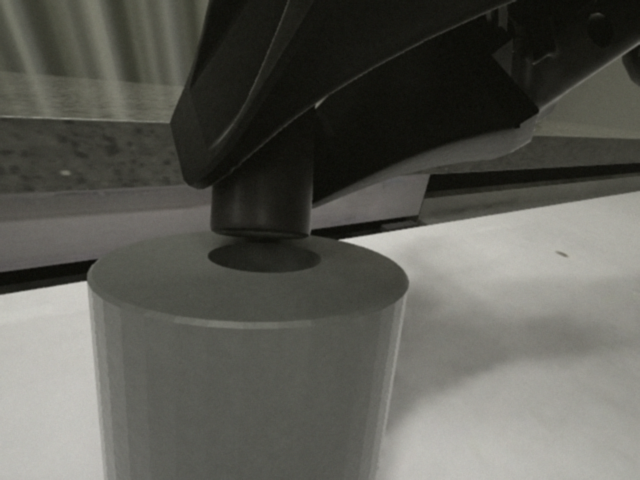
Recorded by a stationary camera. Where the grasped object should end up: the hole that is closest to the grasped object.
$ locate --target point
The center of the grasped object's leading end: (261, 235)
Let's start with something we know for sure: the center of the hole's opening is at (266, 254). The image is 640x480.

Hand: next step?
Swing the grasped object's tail end 16° towards the camera, pivoting on its leading end. Shift the grasped object 1.6 mm right and 7.9 mm towards the camera. Then slide it straight in.
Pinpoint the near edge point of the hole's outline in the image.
(266, 272)
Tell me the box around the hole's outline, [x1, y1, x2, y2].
[207, 242, 321, 272]
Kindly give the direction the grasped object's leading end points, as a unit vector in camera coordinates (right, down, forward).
[-0.04, 1.00, -0.07]
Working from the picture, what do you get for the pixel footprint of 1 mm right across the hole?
3.9
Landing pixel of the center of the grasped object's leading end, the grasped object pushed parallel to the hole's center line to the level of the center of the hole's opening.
(261, 247)
